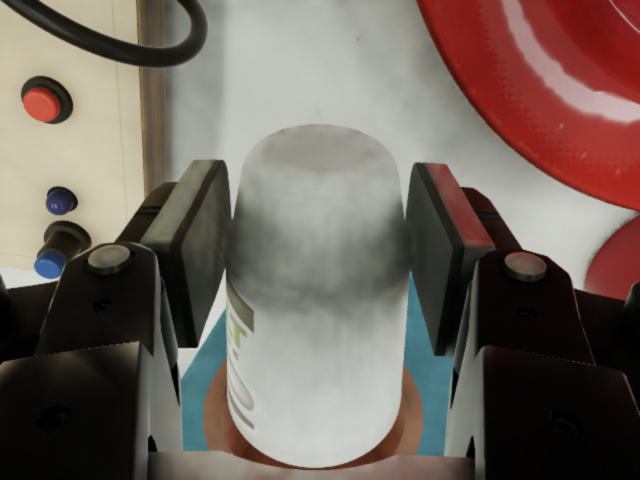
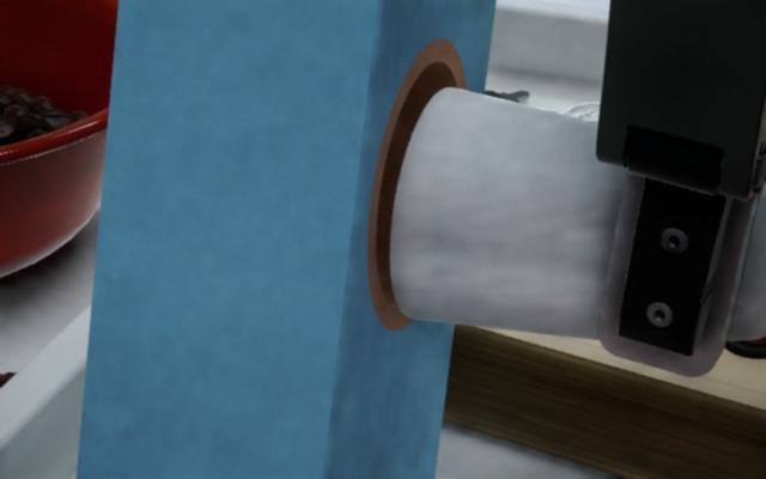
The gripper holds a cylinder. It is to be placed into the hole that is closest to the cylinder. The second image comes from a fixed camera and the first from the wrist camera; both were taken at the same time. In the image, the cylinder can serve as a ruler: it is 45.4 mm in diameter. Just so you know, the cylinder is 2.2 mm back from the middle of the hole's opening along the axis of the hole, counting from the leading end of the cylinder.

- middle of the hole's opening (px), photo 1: (313, 401)
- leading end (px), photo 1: (314, 386)
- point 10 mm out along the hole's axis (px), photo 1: (313, 377)
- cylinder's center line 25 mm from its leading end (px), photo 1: (316, 320)
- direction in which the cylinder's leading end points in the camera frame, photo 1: [-0.02, 0.80, 0.60]
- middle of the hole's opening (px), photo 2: (420, 185)
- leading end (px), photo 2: (430, 203)
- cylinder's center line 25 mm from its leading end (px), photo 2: (554, 224)
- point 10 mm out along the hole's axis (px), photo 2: (469, 194)
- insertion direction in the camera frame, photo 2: [-0.93, -0.18, 0.31]
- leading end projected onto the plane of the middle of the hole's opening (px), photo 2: (420, 201)
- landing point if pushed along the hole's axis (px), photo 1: (314, 391)
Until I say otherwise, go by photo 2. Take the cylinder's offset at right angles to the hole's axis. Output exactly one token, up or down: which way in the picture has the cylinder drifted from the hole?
down
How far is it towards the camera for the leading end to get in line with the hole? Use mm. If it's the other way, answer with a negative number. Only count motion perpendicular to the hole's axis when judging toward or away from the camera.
1.3
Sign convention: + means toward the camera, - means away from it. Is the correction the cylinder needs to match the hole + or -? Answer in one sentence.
The correction is +.
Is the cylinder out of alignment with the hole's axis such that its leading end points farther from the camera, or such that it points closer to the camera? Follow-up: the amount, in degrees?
1 deg farther
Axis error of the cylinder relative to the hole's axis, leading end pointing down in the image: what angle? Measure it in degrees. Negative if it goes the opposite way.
0
